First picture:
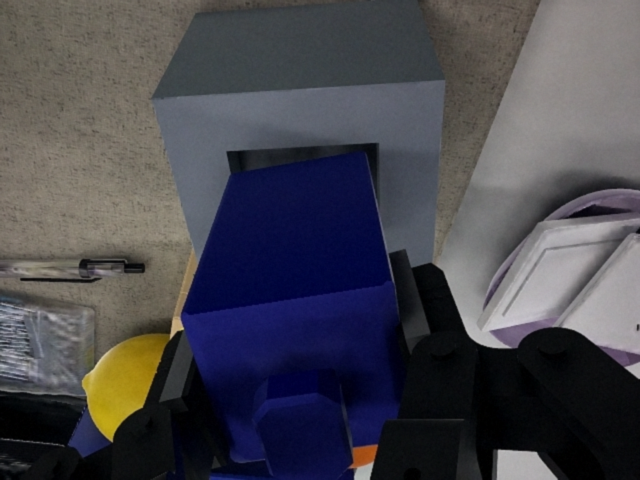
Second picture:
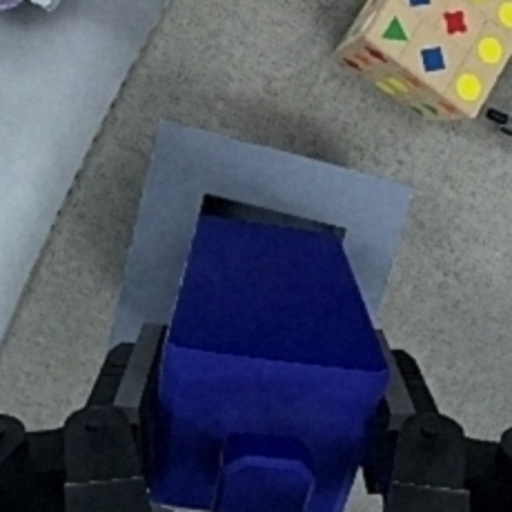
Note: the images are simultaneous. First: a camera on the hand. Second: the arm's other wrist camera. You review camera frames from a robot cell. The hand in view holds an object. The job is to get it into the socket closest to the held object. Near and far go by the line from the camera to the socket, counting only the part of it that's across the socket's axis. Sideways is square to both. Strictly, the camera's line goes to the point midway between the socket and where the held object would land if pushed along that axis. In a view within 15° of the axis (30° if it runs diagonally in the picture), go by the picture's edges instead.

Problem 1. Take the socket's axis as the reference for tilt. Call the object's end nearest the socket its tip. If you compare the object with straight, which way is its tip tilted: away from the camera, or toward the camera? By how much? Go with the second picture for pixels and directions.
Toward the camera, 8 degrees
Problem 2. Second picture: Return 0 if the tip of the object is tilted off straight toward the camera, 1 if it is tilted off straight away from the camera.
0
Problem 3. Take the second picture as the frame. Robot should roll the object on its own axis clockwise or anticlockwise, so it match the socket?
clockwise
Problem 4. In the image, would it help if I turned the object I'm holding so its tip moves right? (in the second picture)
No
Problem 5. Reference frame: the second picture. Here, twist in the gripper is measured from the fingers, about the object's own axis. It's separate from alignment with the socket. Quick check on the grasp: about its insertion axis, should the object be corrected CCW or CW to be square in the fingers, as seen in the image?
CCW
